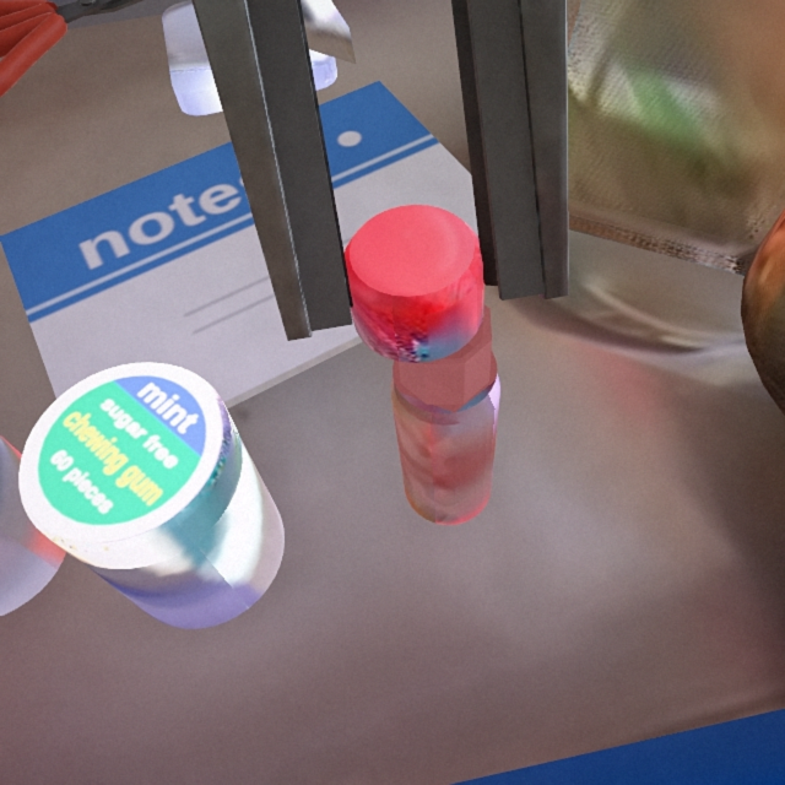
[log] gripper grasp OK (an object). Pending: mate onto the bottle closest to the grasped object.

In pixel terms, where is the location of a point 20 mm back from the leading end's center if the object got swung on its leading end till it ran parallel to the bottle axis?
[413, 246]
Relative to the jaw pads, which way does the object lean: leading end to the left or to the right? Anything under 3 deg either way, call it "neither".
neither
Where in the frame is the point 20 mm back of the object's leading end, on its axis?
[411, 246]
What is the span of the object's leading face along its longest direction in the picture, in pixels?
131 px
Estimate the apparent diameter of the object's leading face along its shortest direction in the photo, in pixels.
101 px
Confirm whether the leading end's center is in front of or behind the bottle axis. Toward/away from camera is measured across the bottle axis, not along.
in front
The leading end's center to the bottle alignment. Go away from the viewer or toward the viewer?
away
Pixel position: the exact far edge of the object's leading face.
[416, 262]
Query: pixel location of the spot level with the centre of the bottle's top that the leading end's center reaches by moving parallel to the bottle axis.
[419, 334]
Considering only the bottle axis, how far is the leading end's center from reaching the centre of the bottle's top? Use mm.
9 mm
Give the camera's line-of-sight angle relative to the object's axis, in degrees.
40 deg
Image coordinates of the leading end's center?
[417, 310]
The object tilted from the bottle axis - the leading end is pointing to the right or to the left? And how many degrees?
right, 1 deg
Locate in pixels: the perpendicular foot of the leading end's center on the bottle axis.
[442, 300]
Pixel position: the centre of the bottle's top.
[443, 325]
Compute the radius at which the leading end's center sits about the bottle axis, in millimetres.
6 mm
